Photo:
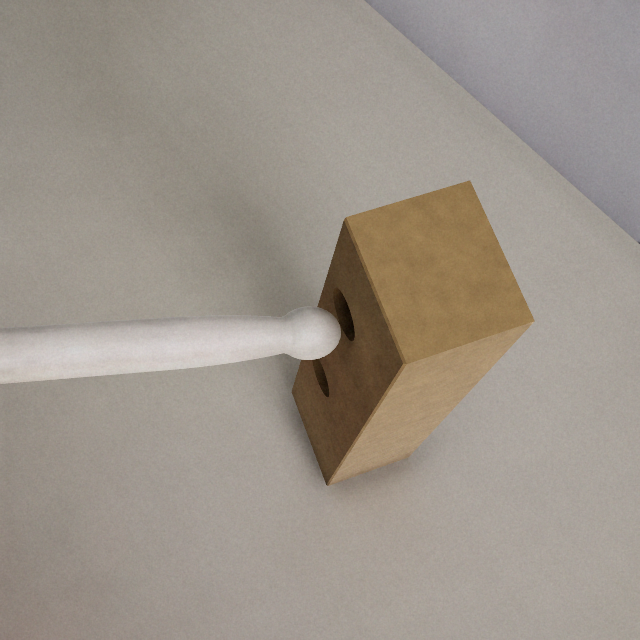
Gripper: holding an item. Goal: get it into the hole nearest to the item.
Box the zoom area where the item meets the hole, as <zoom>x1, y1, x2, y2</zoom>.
<zoom>150, 250, 370, 470</zoom>
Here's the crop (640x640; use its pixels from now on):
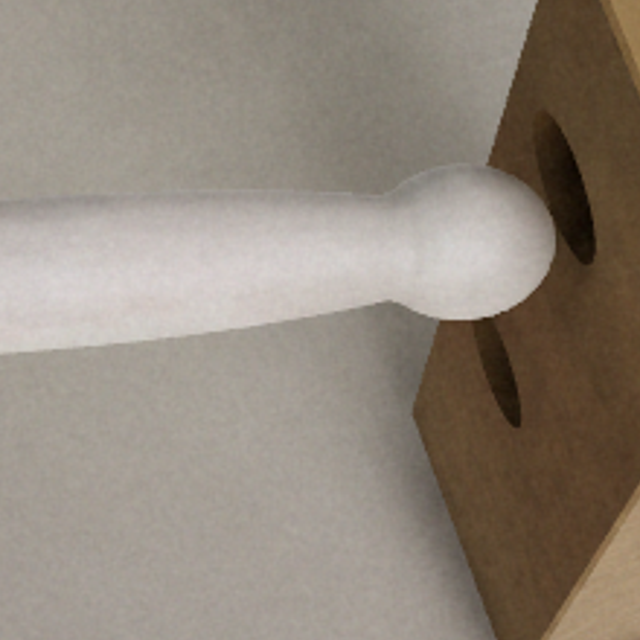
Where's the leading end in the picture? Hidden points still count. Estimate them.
[551, 235]
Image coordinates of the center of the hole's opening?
[563, 187]
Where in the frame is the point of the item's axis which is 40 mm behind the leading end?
[152, 264]
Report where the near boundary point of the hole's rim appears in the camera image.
[582, 180]
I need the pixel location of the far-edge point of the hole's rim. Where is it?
[545, 193]
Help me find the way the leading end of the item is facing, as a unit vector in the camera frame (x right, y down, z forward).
[0.94, -0.06, 0.34]
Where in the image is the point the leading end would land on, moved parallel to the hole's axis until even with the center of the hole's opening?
[568, 230]
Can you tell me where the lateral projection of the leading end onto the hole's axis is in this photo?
[546, 192]
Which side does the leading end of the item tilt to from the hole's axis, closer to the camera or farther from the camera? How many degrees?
farther, 8°
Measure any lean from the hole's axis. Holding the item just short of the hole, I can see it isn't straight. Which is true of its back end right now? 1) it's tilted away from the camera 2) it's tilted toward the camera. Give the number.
2
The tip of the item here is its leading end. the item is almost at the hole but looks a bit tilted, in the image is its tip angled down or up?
its tip is angled down.
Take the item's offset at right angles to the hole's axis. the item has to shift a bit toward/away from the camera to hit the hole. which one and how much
toward, 3.4 mm
